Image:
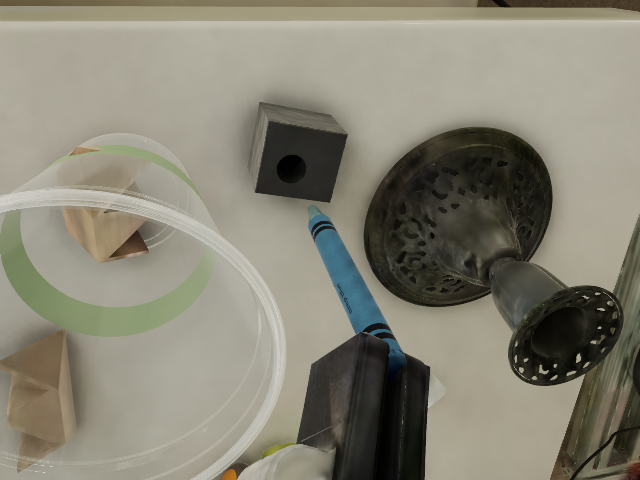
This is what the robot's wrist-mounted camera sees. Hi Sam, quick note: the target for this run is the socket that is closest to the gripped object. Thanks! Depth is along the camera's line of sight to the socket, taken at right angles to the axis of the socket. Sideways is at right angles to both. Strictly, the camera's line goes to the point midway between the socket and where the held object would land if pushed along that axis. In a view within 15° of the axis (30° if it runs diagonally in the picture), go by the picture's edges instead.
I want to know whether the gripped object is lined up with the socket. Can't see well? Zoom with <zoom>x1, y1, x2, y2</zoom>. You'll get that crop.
<zoom>230, 120, 380, 270</zoom>
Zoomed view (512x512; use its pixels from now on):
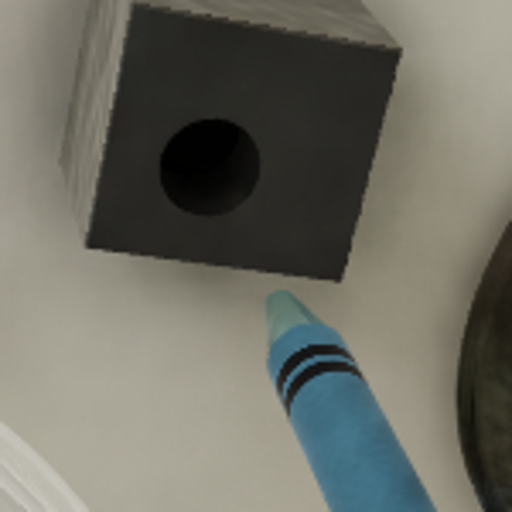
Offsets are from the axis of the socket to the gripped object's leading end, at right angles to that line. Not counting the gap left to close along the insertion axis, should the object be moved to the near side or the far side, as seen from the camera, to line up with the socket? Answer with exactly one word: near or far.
near
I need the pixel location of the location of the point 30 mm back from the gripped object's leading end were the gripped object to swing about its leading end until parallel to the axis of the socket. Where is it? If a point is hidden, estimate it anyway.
(350, 449)
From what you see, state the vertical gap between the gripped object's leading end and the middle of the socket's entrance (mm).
22 mm
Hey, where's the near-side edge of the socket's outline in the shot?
(189, 124)
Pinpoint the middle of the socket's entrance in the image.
(210, 168)
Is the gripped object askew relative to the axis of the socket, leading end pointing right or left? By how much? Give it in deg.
0°
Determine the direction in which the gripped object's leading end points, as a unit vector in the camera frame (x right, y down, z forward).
[-0.22, -0.47, 0.85]
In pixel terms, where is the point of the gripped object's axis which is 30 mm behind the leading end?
(352, 451)
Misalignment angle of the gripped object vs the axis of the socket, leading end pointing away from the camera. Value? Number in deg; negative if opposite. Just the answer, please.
-1
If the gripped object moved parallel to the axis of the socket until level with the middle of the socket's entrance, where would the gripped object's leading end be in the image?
(237, 218)
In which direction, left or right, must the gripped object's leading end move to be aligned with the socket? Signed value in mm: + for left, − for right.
0
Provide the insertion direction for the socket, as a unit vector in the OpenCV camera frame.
[-0.22, -0.47, 0.86]
